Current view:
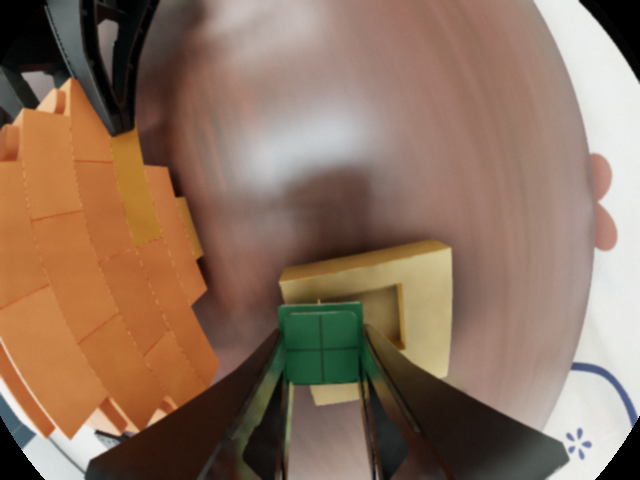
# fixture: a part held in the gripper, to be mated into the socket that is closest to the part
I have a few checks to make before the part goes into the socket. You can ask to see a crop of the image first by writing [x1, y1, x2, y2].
[180, 110, 520, 450]
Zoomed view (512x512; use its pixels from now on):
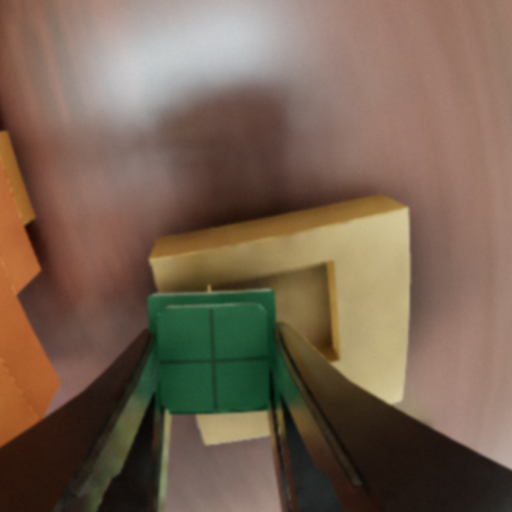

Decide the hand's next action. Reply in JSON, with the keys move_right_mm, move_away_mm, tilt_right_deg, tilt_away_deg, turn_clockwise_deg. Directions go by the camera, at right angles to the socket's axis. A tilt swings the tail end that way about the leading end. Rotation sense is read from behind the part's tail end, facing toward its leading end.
{"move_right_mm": 19.3, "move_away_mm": 4.1, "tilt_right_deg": -3, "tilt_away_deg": 22, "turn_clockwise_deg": -8}

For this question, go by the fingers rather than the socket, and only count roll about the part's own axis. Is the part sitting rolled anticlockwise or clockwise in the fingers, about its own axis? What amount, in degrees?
1° clockwise
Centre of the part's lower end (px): (213, 348)
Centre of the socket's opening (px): (279, 327)
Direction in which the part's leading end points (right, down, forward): [0.02, 0.19, 0.98]
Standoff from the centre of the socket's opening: 10.8 mm
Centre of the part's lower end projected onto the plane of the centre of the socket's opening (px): (213, 327)
